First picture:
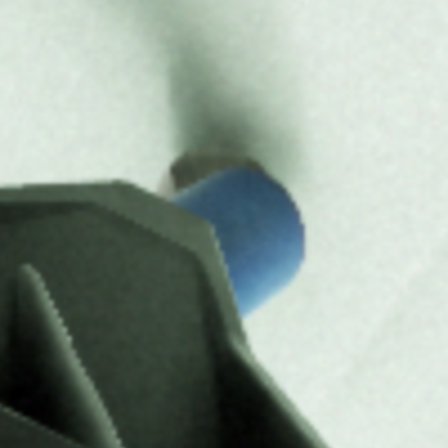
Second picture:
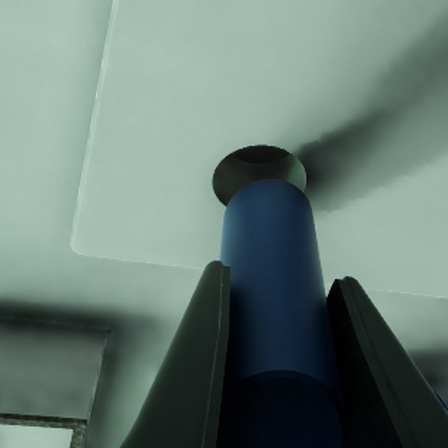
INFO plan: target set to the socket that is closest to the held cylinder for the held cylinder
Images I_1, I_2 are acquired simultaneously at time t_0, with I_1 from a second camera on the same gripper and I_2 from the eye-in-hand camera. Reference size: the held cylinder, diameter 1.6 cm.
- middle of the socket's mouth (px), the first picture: (217, 211)
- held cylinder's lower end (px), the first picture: (248, 231)
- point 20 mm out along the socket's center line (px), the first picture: (196, 286)
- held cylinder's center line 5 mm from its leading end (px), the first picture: (231, 241)
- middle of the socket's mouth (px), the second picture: (259, 181)
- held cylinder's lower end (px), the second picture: (268, 220)
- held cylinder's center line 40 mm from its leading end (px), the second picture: (273, 380)
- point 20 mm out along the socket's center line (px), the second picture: (256, 275)
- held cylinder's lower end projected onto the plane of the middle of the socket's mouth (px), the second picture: (268, 198)
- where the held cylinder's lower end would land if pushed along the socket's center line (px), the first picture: (252, 212)

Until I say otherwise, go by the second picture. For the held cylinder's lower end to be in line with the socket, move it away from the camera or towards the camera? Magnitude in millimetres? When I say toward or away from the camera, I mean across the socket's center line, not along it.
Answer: towards, 4.1 mm

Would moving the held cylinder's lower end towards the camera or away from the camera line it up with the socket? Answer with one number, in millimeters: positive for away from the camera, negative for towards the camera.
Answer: -4.1

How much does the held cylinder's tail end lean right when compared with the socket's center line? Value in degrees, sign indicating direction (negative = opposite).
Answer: +1

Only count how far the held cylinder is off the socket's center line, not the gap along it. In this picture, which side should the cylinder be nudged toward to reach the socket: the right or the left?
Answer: It should be nudged toward the left.

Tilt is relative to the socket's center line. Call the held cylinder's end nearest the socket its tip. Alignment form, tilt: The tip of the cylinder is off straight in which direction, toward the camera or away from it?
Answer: The tip is off straight by 20° away from the camera.

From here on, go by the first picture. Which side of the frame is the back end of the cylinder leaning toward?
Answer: Left

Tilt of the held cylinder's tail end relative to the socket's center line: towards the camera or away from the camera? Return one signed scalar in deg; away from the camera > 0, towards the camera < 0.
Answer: -4
